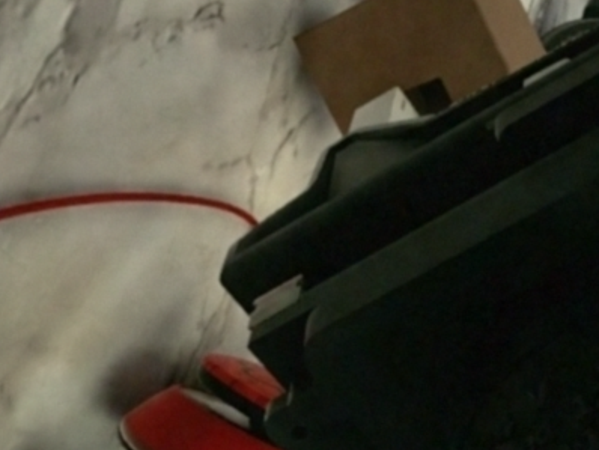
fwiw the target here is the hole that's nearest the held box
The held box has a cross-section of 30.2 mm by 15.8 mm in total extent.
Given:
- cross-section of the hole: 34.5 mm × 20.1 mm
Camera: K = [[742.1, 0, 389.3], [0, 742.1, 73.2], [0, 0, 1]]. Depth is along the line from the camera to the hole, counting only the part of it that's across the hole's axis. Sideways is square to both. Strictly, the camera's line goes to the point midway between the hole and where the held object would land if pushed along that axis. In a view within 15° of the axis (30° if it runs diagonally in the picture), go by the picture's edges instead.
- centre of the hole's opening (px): [439, 131]
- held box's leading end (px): [403, 135]
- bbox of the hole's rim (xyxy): [394, 76, 486, 183]
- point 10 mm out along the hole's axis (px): [425, 144]
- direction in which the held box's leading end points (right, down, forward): [0.11, -0.41, 0.91]
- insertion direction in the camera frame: [0.52, -0.34, 0.78]
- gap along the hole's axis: 19.9 mm
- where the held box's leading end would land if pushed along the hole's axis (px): [434, 110]
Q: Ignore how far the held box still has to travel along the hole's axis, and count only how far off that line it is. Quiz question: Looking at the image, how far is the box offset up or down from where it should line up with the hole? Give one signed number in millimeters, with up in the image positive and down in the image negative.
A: +6.5 mm
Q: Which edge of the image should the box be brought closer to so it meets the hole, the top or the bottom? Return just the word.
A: bottom
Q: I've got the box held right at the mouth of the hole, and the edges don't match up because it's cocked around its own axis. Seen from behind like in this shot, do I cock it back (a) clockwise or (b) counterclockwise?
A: a
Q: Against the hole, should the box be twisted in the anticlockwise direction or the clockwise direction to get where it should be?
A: clockwise
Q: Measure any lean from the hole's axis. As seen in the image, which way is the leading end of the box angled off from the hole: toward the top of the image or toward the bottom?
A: top
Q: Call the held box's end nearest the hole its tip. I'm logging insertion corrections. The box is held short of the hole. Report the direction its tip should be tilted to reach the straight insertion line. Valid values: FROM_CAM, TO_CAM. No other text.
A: TO_CAM
